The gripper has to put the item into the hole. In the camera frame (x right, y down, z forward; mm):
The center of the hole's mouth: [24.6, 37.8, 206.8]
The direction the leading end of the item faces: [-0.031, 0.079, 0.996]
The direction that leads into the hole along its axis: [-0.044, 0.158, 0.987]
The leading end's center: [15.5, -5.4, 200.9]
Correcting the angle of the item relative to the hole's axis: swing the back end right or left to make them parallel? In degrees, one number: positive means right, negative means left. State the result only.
1

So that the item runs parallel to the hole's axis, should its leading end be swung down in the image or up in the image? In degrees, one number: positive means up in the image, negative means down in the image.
-5

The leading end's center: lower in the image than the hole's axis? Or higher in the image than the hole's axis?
higher

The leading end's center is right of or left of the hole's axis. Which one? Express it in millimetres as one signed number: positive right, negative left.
-9.7
